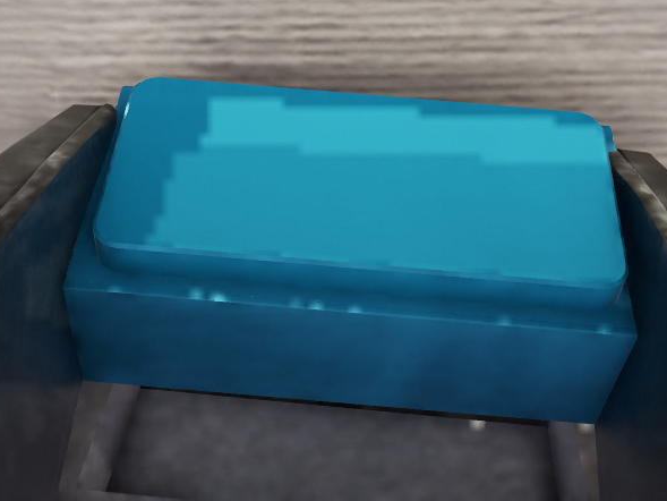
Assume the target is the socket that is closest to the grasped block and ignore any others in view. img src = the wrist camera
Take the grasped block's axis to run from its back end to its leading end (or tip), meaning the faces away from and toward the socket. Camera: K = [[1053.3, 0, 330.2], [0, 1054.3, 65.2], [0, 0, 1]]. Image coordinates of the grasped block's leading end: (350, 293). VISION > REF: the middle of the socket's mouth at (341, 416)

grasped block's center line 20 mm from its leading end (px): (361, 194)
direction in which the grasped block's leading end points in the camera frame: [-0.05, 0.73, 0.68]
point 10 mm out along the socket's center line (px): (345, 360)
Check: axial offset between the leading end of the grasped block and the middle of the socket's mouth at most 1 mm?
no
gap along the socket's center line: 21.5 mm
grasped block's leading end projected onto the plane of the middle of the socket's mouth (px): (340, 417)
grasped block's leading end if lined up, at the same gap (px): (350, 292)
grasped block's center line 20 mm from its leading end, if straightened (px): (360, 162)
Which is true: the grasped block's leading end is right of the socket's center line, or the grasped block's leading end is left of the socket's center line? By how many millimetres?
left, 0.1 mm
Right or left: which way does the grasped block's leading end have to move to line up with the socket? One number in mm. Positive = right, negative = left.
+0.1
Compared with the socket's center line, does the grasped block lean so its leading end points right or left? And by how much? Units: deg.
left, 1°
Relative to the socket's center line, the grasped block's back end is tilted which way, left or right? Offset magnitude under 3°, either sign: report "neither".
neither
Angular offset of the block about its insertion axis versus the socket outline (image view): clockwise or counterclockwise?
counterclockwise
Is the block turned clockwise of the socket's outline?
No.
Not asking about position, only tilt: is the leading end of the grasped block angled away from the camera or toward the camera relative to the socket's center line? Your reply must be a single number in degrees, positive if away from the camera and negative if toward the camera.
+17
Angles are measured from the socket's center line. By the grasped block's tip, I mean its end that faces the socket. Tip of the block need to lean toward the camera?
Yes
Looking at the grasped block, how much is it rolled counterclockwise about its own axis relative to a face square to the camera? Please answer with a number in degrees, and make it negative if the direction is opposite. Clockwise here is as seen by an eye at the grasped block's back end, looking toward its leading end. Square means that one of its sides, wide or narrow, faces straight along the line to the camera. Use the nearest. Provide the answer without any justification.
+3
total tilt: 17°
